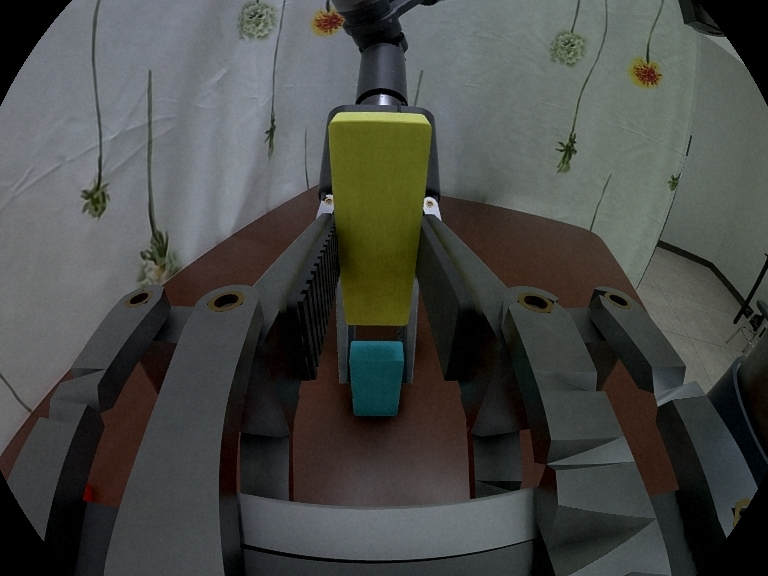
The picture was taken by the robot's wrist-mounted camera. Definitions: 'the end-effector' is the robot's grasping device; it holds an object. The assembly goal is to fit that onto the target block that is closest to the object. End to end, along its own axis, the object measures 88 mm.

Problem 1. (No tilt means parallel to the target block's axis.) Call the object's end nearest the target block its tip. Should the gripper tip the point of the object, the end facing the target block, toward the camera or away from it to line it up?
Toward the camera

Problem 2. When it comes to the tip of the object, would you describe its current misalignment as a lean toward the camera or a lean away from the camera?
Away

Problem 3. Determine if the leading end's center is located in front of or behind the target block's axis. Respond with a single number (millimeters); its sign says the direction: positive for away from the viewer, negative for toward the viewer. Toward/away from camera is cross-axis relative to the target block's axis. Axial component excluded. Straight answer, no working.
-0.7

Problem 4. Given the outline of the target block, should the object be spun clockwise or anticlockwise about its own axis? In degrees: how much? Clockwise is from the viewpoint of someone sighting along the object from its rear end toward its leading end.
0.7 deg anticlockwise

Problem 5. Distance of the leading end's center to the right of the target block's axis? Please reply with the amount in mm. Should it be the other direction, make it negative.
-0.3

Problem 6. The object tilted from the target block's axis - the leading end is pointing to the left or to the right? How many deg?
0.3 deg right

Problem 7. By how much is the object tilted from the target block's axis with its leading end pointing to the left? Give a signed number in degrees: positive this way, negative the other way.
-0.3

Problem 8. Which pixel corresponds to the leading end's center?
(376, 314)

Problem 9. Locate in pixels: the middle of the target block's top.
(376, 350)

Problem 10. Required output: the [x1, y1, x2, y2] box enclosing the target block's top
[349, 340, 403, 360]

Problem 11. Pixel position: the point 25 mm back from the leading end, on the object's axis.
(377, 275)

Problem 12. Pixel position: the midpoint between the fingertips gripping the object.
(378, 241)

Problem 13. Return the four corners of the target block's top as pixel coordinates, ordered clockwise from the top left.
(351, 340), (402, 340), (403, 360), (349, 360)

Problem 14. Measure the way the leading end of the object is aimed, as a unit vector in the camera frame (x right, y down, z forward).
[-0.03, 0.70, 0.71]

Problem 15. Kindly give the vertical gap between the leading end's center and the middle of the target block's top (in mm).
25.7

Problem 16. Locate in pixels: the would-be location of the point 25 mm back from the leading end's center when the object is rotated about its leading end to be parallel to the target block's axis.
(377, 269)

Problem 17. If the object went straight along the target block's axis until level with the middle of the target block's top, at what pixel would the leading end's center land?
(376, 351)

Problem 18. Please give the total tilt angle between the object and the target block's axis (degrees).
9.3
